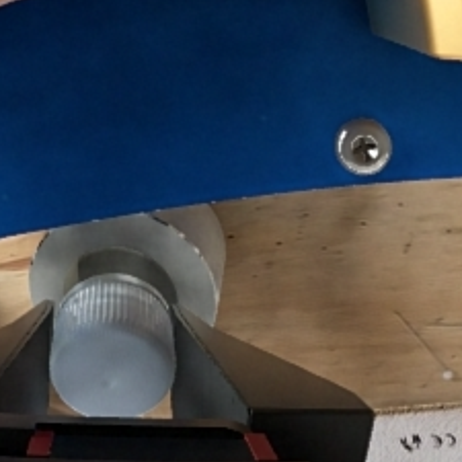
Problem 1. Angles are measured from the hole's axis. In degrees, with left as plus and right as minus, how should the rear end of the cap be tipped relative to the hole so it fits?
+12°

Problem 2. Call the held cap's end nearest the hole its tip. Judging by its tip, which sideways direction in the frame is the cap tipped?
Left

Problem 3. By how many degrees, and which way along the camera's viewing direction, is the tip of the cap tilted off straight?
5° away from the camera

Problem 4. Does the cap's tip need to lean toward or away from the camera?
It needs to lean toward the camera.

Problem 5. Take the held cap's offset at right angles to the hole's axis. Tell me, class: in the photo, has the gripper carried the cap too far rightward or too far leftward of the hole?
It has carried it too far rightward.

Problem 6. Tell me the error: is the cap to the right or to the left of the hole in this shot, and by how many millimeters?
To the right, 1.4 millimeters

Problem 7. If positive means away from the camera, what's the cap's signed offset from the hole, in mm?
+2.6 mm

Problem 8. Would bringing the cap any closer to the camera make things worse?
No
